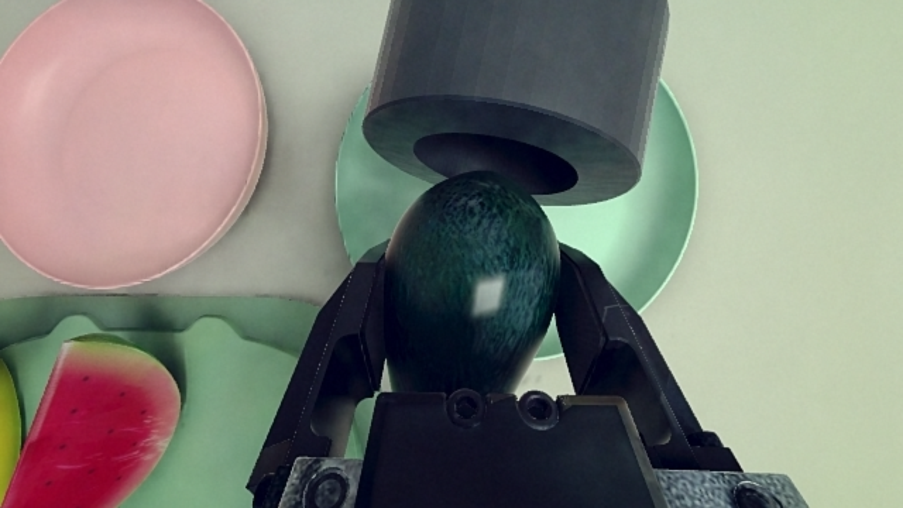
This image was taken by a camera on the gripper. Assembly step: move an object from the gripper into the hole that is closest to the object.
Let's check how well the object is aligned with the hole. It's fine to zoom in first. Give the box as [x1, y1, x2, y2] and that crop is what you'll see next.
[290, 10, 750, 470]
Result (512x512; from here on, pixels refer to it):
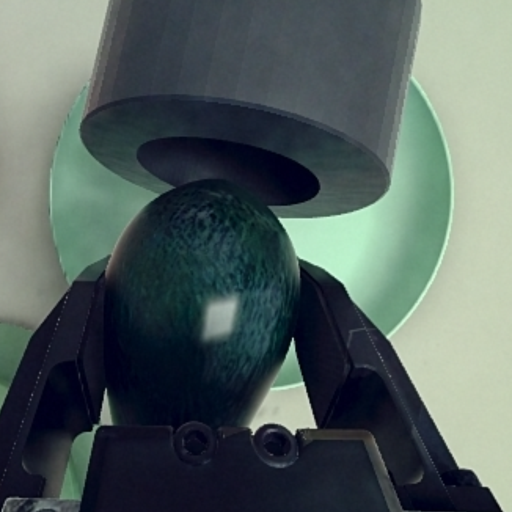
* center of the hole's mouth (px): (225, 178)
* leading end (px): (223, 181)
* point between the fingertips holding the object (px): (198, 269)
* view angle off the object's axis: 73 degrees
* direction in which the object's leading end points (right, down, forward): [0.21, -0.98, 0.05]
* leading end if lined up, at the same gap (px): (223, 186)
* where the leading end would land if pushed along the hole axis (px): (225, 172)
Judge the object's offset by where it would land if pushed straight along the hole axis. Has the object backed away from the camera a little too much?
No
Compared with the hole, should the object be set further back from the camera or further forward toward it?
Further back
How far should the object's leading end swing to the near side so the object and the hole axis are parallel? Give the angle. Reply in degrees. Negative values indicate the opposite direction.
0
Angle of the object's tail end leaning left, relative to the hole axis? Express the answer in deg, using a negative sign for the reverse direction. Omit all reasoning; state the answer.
0
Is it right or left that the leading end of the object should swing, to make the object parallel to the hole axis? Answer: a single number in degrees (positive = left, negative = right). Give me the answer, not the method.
0
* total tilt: 0 degrees
